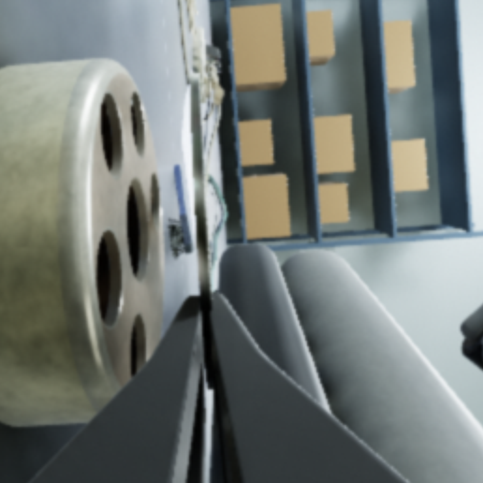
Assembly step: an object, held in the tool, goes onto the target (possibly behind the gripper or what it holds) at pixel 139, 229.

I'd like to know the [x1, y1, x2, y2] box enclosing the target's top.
[87, 64, 165, 411]
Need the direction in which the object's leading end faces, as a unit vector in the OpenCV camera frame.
[-1.00, 0.06, -0.03]
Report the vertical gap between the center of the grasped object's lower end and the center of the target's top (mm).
18.8
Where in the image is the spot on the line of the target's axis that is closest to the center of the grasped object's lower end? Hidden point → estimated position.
(199, 225)
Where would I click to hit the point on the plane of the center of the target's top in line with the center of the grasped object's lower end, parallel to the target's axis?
(139, 229)
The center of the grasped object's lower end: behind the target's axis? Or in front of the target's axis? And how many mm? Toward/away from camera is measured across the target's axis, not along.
Hard to tell from this view: probably between 4.0 mm in front and 8.0 mm behind. A closer look or another angle would help.
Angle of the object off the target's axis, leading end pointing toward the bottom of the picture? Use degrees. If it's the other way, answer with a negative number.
-1
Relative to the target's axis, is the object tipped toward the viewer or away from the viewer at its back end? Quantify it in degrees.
3 degrees away
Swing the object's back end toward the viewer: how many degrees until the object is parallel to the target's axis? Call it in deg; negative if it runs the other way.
3
